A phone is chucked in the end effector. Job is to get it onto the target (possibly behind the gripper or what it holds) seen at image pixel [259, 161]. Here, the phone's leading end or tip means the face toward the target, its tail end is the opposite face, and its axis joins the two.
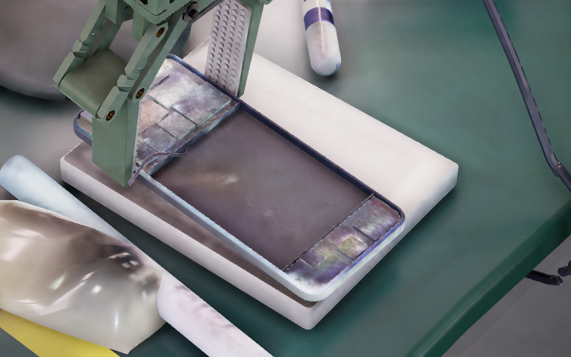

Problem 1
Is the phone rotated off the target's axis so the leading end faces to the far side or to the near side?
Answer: far side

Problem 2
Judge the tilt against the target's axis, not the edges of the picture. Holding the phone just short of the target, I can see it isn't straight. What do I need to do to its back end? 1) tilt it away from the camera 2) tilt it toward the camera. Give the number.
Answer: 1

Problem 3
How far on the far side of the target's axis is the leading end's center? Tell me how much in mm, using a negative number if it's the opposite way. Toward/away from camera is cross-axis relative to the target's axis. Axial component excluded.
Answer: -16

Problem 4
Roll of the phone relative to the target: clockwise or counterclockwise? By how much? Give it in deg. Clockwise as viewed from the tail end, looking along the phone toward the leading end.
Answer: clockwise, 3 deg

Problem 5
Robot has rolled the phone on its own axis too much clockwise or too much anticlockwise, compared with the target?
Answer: clockwise

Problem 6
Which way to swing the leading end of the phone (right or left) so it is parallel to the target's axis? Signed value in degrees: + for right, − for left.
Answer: 2

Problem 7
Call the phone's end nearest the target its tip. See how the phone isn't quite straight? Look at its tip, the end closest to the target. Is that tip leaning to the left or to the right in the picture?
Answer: Left

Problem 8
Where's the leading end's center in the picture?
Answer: (236, 176)

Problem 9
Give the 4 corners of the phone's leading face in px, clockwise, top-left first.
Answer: (65, 129), (166, 56), (412, 224), (314, 309)

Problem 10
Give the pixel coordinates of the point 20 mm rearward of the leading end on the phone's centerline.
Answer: (238, 149)

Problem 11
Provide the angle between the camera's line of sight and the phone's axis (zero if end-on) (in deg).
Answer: 42 deg

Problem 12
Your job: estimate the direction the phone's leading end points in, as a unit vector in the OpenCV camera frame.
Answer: [-0.06, 0.67, 0.74]

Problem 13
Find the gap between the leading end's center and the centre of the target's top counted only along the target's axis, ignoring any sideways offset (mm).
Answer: 6 mm

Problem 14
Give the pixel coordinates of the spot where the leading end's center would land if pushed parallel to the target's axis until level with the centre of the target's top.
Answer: (236, 183)

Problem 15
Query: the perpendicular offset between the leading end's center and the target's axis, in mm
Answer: 20 mm
